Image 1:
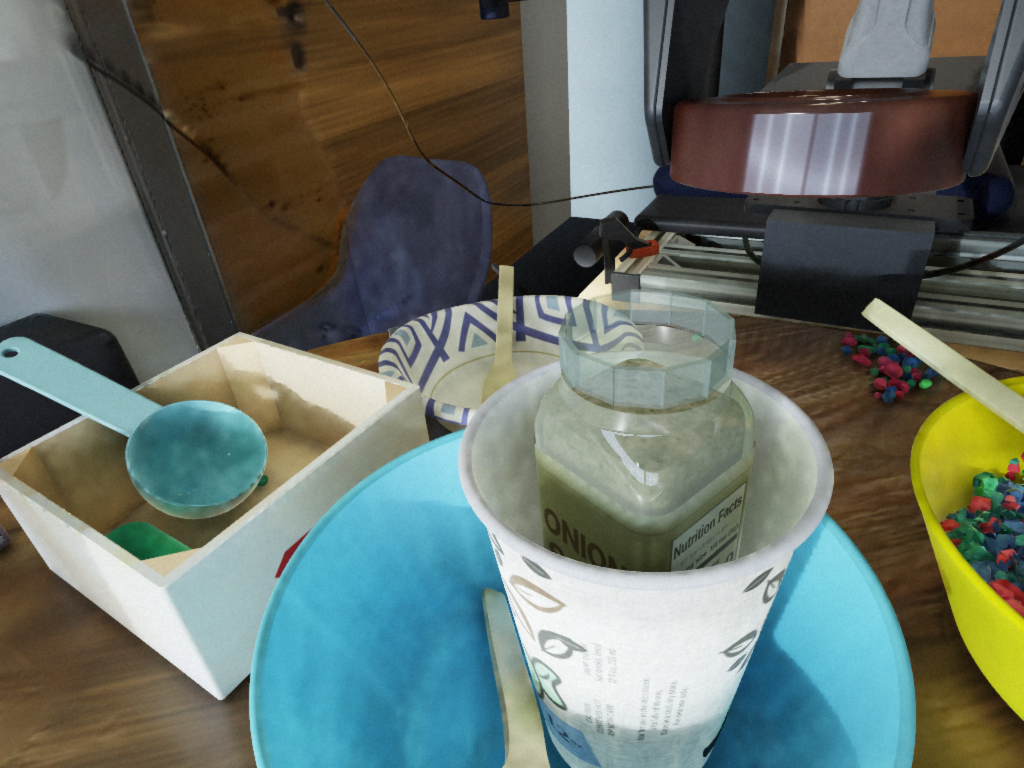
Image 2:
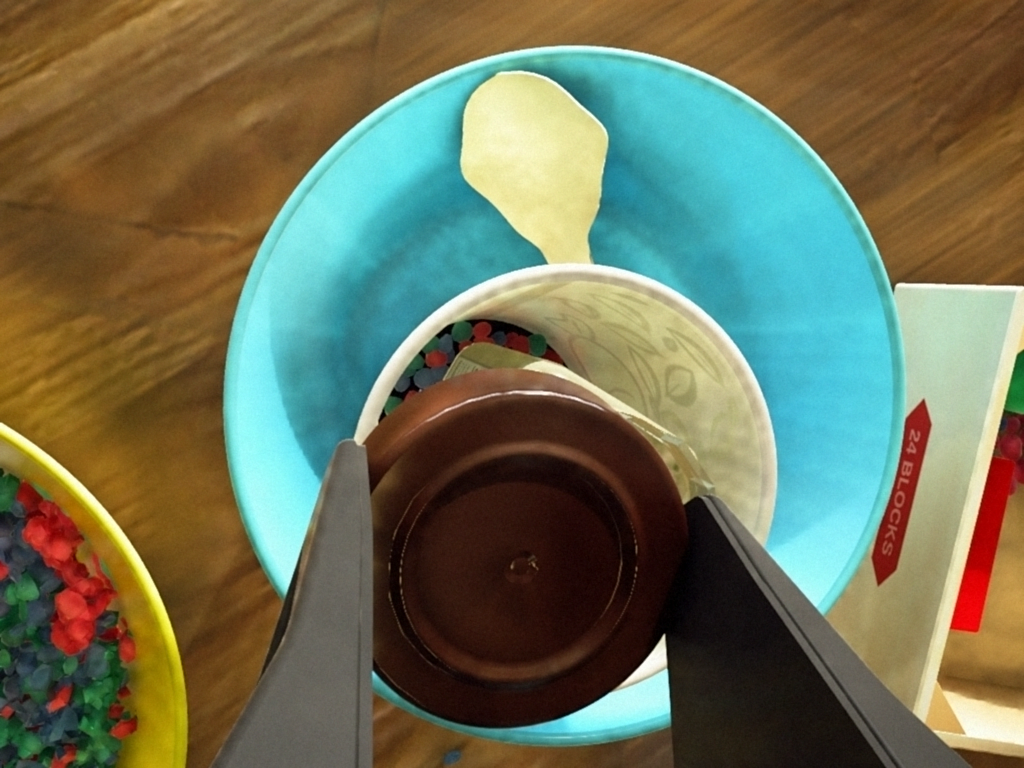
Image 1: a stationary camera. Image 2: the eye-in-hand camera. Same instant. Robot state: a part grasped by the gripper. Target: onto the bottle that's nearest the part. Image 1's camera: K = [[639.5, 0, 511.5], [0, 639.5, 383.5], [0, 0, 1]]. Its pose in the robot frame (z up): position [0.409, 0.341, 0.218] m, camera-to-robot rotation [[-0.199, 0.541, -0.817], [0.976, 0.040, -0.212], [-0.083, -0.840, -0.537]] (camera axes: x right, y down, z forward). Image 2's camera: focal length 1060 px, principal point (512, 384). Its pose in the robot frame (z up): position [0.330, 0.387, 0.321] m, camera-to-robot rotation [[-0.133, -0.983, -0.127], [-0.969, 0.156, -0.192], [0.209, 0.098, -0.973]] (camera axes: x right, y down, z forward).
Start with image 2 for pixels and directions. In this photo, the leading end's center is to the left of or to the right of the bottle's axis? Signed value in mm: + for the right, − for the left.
-27

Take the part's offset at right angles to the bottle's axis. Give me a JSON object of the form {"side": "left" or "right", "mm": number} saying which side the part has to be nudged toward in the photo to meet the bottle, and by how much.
{"side": "right", "mm": 27}

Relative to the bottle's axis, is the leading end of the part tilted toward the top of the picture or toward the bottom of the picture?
Up

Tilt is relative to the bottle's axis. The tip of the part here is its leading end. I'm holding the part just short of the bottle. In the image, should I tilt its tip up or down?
Down

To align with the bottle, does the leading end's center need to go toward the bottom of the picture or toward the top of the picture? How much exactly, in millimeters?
Down, 9 mm
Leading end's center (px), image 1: (805, 175)
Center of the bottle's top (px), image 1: (645, 325)
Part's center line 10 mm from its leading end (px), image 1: (815, 110)
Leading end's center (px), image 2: (500, 532)
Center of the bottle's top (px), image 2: (613, 529)
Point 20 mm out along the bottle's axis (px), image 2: (653, 560)
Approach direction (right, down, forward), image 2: [-0.21, -0.10, 0.97]
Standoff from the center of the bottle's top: 36 mm
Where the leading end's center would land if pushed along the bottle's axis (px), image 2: (457, 481)
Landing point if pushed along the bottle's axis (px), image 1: (776, 358)

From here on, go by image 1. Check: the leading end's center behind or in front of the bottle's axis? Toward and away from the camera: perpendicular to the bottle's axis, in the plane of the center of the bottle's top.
In front

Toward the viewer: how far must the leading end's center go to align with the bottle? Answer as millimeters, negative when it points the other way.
-11
